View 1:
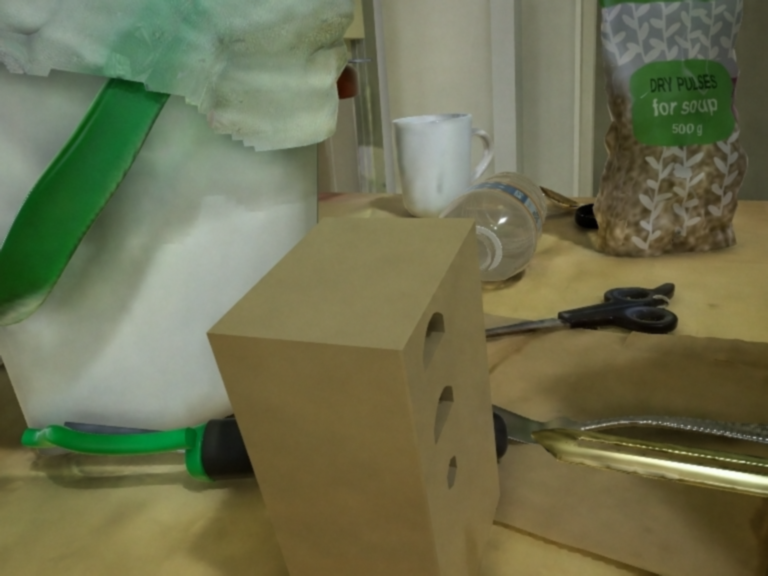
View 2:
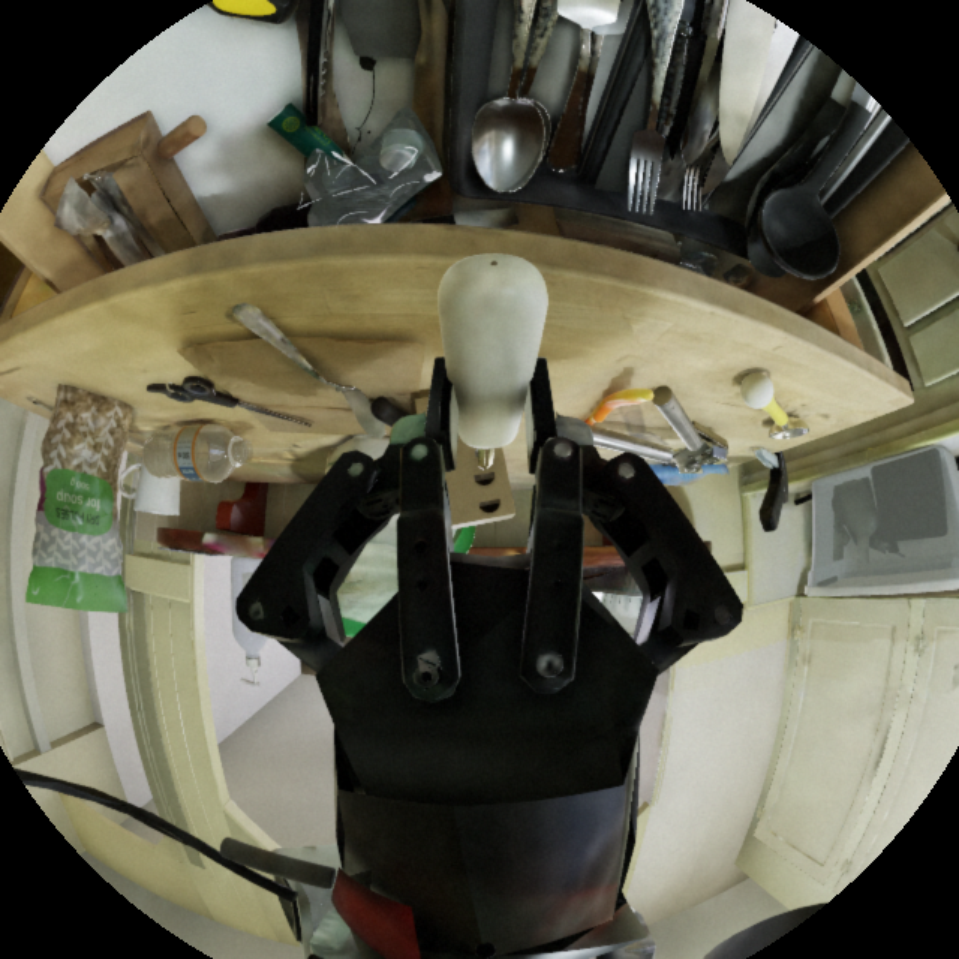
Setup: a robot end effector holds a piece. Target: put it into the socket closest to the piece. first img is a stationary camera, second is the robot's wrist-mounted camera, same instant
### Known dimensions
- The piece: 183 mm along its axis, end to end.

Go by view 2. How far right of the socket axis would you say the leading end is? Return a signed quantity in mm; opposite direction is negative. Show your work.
Leading end at (485, 469), socket at (485, 479)
Gap along the axis ≈ 19.8 mm
Pushed straight in, it lands at (485, 474)
Its miss has a component of 0.6 px right
Scale that way ≈ 1.38 px/mm
Offset = 0.6 / 1.38 = 0.4 mm
Final answer: 0.4
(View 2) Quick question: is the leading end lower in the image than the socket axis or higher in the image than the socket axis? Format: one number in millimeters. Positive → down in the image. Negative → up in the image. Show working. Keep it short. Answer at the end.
Leading end at (485, 469), socket at (485, 479)
Gap along the axis ≈ 19.8 mm
Pushed straight in, it lands at (485, 474)
Its miss has a component of 4.7 px up in the image
Scale that way ≈ 1.36 px/mm
Offset = 4.7 / 1.36 = 3.5 mm
Final answer: -3.5
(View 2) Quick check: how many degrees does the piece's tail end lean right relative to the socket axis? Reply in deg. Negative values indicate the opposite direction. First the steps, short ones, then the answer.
Leading end at (485, 469)
50 mm back along its center line: (487, 444)
If it were straight, that would be at (485, 450)
The difference has a component of 1.8 px right
At about 1.84 px/mm, that's 1.8 / 1.84 = 1.0 mm
Its tail end leans asin(1.0 / 50) = 1° that way, so its leading end points left
Final answer: 1
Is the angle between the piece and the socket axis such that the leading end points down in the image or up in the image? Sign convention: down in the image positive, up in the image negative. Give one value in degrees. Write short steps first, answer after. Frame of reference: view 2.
Leading end at (485, 469)
50 mm back along its center line: (487, 444)
If it were straight, that would be at (485, 450)
The difference has a component of 5.7 px up in the image
At about 1.77 px/mm, that's 5.7 / 1.77 = 3.2 mm
Its tail end leans asin(3.2 / 50) = 4° that way, so its leading end points down in the image
Final answer: 4
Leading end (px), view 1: (531, 434)
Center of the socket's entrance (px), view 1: (443, 408)
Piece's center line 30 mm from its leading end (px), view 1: (682, 464)
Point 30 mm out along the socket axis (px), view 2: (484, 471)
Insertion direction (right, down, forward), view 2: [0.02, 0.18, 0.98]
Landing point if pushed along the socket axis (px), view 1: (443, 422)
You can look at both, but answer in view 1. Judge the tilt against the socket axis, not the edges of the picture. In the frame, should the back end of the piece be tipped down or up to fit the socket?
up
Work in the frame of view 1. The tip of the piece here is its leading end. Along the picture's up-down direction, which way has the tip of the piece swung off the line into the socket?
Upward
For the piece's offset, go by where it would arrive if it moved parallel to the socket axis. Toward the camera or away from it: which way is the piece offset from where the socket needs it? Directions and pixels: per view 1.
Away
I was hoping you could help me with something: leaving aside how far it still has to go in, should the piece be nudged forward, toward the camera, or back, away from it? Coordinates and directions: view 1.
forward
